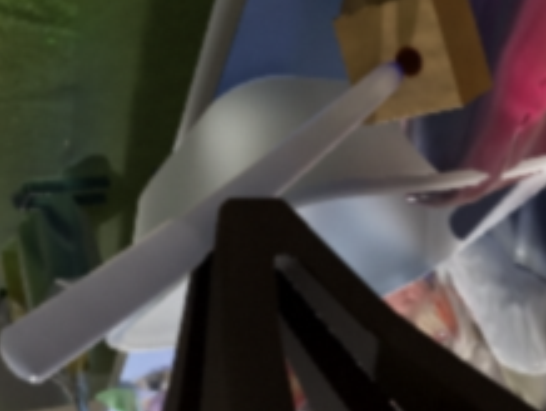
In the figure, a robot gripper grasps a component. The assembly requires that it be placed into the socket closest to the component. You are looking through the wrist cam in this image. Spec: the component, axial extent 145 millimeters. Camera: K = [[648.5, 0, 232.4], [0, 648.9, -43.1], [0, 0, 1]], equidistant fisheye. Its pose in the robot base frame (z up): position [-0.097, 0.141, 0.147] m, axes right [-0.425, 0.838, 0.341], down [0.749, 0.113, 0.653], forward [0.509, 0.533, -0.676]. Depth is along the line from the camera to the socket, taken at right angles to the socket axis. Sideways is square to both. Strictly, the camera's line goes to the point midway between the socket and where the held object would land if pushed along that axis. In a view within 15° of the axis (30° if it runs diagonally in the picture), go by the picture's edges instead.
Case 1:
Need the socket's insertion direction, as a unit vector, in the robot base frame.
[0.02, 0.96, -0.29]

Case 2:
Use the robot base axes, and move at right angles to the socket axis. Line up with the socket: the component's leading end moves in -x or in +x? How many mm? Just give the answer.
-x, 4.9 mm
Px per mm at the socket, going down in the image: 3.2

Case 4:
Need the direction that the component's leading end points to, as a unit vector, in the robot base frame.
[0.02, 0.89, -0.46]

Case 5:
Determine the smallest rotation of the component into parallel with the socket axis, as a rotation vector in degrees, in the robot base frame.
[10, 0, 1]

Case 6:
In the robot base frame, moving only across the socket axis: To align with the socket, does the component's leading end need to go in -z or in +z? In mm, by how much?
+z, 0.9 mm
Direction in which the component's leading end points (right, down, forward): [0.58, -0.18, 0.79]
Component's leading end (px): (394, 71)

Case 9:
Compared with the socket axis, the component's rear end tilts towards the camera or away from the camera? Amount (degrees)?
Towards, 5°

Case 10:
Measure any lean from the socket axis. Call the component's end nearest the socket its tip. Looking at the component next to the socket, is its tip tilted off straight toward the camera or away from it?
Its tip is tilted off away from the camera.
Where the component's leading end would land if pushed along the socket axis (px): (397, 69)

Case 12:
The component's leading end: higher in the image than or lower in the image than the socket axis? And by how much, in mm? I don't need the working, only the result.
Lower, 1.1 mm

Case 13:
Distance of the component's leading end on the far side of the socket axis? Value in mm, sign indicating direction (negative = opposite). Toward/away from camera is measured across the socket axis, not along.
4.8

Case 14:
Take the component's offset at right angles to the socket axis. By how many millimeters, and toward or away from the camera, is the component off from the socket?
4.8 mm away from the camera.
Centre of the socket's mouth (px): (408, 61)
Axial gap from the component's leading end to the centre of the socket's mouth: 2.3 mm

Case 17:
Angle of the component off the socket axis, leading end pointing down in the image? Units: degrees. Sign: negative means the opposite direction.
-9
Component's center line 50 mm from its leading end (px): (319, 136)
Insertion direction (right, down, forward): [0.70, -0.07, 0.71]
